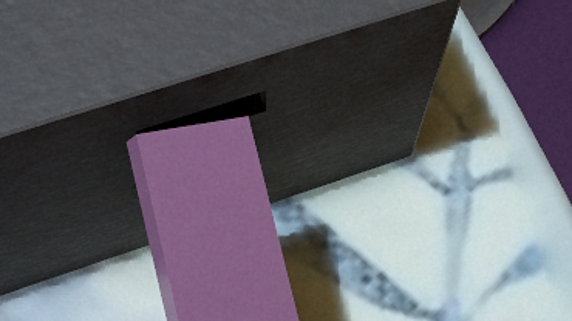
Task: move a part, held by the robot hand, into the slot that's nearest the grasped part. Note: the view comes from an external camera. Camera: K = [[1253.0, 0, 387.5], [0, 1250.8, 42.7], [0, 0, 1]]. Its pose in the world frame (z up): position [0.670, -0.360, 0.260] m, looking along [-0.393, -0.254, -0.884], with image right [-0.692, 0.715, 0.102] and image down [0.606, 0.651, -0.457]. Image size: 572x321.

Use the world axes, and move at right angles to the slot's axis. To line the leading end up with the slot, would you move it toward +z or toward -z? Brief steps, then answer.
Move to the right ≈ 2.7 mm, along [-0.91, 0.40, 0.10]
Move further from the camera ≈ 14.6 mm, along [-0.09, 0.04, -0.99]
z: 2.7 × 0.1 + 14.6 × -0.99 = -14.2 mm
Answer: -z
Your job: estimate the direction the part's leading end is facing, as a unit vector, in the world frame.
[-0.47, -0.85, 0.22]
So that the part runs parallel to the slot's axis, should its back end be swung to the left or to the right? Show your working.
Leading end at [188, 128]
20 mm back along its center line: [216, 248]
If it were straight, that would be at [228, 239]
The difference has a component of 14.2 px to the left
At about 6.43 px/mm, that's 14.2 / 6.43 = 2.2 mm
Its back end leans asin(2.2 / 20) = 6° that way, so its leading end points to the right
Answer: Right
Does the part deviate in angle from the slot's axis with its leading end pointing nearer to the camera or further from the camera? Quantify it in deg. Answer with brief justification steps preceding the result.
If it were straight, the part would be seen about 67° from end-on
It's seen about 80° from end-on
Its back end leans 80 - 67 = 13° further from the camera, so its leading end points nearer to the camera
Answer: Nearer, 13°
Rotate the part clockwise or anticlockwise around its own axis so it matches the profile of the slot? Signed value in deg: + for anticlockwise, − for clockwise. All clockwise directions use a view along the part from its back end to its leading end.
19
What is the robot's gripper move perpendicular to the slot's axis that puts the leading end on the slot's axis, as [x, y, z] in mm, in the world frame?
[-3.9, 1.7, -14.2]
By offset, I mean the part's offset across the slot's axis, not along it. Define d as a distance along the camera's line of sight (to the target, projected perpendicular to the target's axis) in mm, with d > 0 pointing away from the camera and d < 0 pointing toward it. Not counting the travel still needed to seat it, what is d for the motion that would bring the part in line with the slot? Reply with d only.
14.6
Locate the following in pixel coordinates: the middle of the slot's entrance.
[202, 120]
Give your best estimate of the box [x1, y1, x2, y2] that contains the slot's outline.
[135, 89, 266, 151]
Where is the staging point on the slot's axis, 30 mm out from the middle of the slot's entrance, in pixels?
[259, 276]
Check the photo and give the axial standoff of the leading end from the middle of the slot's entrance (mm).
6.6 mm
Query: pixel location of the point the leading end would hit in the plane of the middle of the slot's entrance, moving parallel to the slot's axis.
[175, 94]
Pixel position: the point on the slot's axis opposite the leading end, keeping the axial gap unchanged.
[214, 153]
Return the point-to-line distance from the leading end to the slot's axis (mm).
14.8 mm
